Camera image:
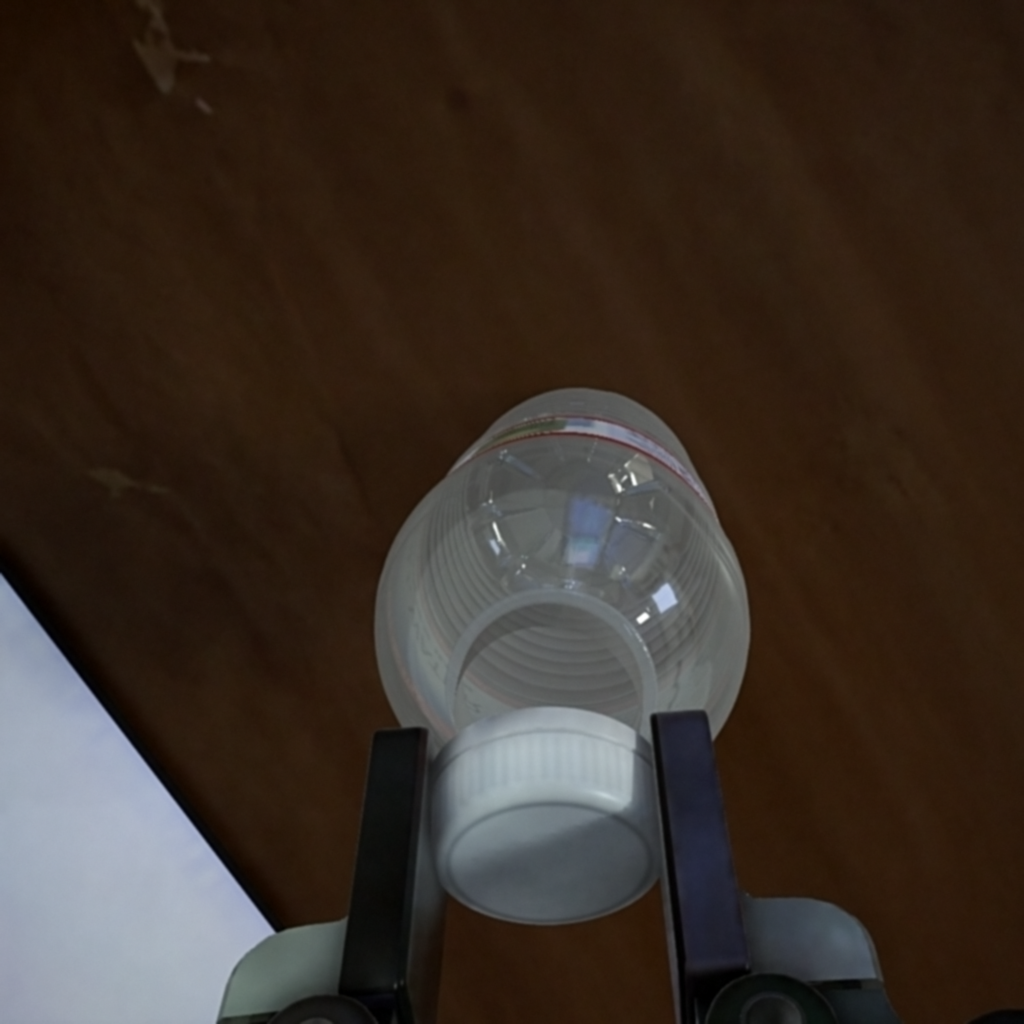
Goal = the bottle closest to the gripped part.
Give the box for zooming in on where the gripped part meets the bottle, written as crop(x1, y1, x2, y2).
crop(300, 530, 750, 980)
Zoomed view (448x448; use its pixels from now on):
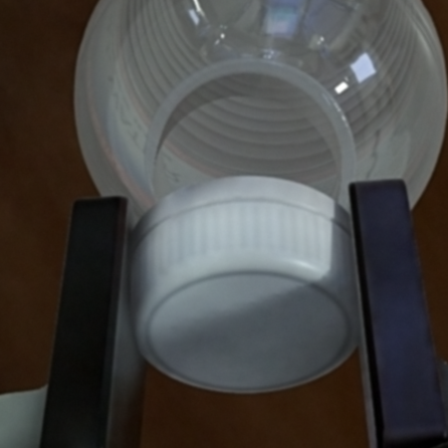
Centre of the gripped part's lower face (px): (245, 251)
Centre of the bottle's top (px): (245, 186)
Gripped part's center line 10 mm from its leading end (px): (247, 320)
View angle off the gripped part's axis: 53°
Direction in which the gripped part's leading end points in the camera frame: [-0.01, -0.65, 0.76]
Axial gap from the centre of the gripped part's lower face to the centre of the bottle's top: 10.3 mm
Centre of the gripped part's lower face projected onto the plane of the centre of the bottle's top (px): (249, 221)
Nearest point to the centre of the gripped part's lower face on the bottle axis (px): (241, 214)
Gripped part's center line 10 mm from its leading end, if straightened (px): (240, 283)

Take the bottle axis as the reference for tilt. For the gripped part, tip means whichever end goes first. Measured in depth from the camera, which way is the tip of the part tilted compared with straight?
Toward the camera

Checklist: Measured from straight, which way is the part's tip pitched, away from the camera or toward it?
The tip is pitched 31° toward the camera.

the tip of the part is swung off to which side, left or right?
left

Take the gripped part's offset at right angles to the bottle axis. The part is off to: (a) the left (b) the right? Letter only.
b

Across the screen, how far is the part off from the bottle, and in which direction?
1.1 mm to the right

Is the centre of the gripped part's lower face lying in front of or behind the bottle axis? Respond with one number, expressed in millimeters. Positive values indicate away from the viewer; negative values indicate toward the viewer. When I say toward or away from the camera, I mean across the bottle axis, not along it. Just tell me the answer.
4.7

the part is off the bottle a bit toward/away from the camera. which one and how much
away, 4.7 mm
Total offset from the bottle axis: 4.8 mm
